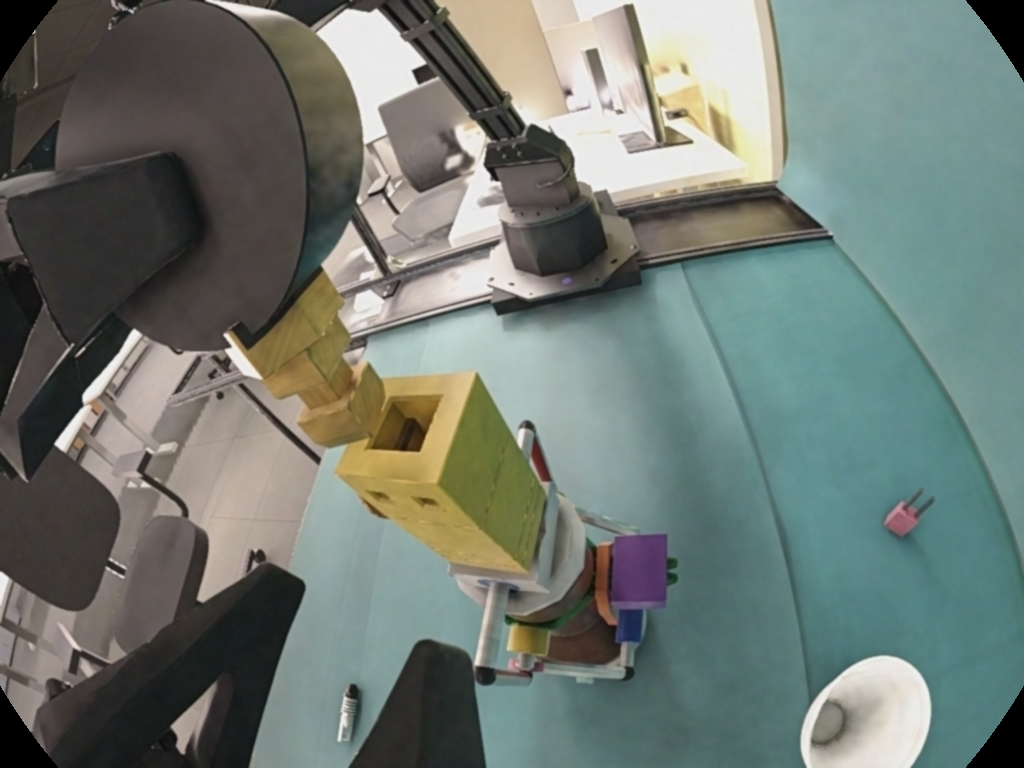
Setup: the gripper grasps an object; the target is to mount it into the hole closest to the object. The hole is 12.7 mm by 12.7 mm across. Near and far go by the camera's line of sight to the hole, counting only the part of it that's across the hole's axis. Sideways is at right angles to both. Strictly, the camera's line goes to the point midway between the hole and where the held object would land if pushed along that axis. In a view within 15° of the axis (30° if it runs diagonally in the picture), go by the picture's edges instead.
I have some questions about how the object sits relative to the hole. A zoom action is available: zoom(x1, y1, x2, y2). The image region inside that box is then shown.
zoom(60, 170, 510, 620)
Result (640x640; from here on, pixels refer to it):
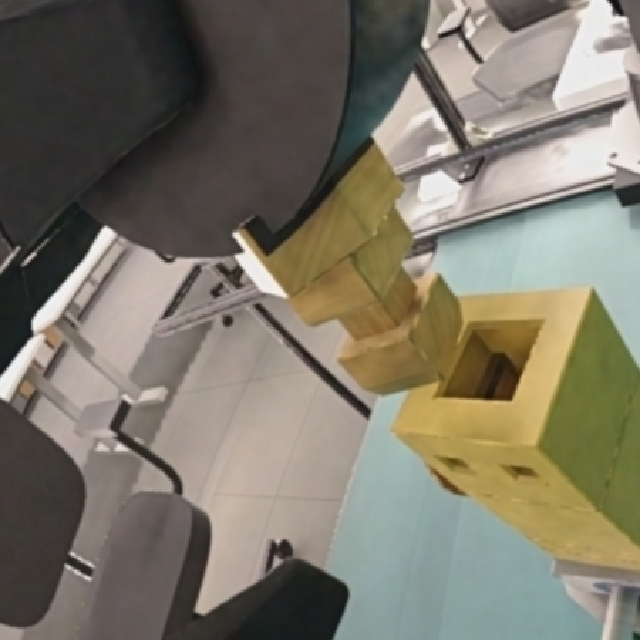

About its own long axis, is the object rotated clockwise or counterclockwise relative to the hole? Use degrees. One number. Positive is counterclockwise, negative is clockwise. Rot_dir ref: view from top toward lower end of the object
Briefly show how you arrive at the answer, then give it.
Across its lower end, its midline runs from (392, 370) to (458, 351)
Matched to the hole, that would run from (396, 362) to (454, 359)
So it's rolled about 15° counterclockwise
Final answer: 15

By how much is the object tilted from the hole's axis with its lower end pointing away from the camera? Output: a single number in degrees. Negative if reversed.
-7

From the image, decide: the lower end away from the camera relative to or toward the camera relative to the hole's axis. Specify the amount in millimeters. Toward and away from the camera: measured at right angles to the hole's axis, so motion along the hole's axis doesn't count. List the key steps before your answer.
Lower end at (423, 361), hole at (488, 359)
Gap along the axis ≈ 9.1 mm
Pushed straight in, it lands at (461, 399)
Its miss has a component of 11.5 px toward the camera
Scale that way ≈ 4.69 px/mm
Offset = 11.5 / 4.69 = 2.5 mm
Final answer: toward, 2.5 mm

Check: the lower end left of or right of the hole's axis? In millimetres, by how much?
left, 6.7 mm

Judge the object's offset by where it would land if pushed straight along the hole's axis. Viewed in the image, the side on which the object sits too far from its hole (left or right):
Left

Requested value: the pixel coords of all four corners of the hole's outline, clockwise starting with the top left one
(470, 324), (541, 321), (510, 400), (436, 396)

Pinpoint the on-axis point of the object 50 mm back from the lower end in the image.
(187, 13)

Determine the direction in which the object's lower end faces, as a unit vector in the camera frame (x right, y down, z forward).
[0.35, 0.72, 0.59]

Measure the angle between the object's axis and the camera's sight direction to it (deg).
61 degrees

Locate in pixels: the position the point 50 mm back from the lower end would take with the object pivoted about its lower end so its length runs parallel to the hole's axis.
(159, 24)
